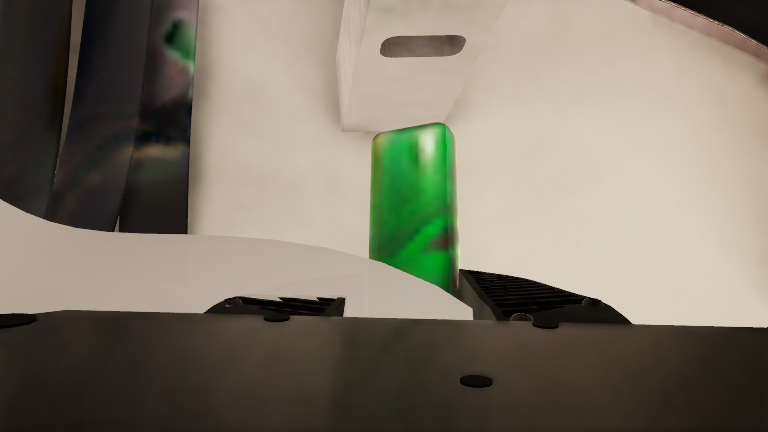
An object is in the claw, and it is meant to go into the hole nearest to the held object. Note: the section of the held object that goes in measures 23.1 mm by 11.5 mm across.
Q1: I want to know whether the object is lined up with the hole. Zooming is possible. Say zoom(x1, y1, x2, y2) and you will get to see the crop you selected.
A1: zoom(220, 0, 650, 430)
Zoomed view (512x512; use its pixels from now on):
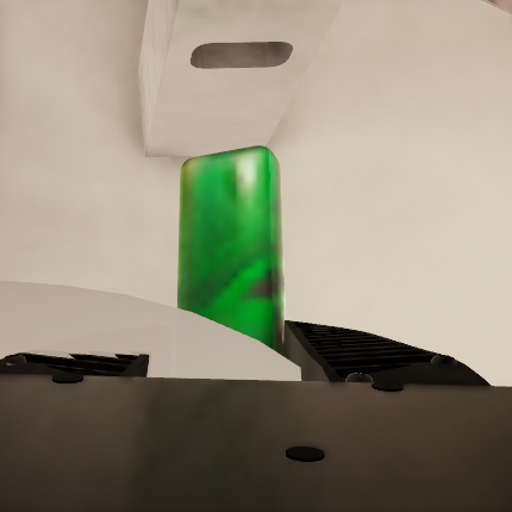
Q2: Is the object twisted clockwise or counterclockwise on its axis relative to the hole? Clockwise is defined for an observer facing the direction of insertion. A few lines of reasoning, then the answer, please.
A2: Across its leading end, its midline runs from x=188, y=164 to x=273, y=148
Matched to the hole, that would run from x=184, y=152 to x=275, y=160
So it's rolled about 31° counterclockwise
Answer: counterclockwise
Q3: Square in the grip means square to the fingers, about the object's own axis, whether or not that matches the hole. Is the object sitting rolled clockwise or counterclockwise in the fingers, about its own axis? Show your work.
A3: Across its leading end, its midline runs from x=188, y=164 to x=273, y=148
Square in the fingers, that would run from x=184, y=156 to x=276, y=156
So it's rolled about 21° counterclockwise
Answer: counterclockwise
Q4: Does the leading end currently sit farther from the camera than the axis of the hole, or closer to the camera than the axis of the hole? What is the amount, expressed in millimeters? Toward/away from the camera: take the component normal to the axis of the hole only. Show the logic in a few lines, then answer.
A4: Leading end at x=230, y=156, hole at x=241, y=55
Gap along the axis ≈ 23.6 mm
Pushed straight in, it lands at x=219, y=64
Its miss has a component of 5.9 px farther from the camera
Scale that way ≈ 2.01 px/mm
Offset = 5.9 / 2.01 = 2.9 mm
Answer: farther, 2.9 mm
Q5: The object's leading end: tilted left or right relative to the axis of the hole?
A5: right
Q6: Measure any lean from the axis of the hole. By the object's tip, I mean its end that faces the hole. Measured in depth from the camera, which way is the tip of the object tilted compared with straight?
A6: Away from the camera
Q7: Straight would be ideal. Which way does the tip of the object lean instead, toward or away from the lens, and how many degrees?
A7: Away from the lens, 8°
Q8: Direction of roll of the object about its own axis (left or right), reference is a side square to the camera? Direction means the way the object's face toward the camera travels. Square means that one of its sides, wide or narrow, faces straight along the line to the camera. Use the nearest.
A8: left
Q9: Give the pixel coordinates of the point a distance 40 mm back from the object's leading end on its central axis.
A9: x=228, y=321
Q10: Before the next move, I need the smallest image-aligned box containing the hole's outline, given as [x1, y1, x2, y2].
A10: [190, 41, 293, 68]
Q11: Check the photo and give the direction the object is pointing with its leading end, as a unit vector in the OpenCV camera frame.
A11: [0.03, -0.92, 0.38]
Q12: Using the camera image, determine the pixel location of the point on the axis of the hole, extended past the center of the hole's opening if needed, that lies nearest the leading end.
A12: x=252, y=149
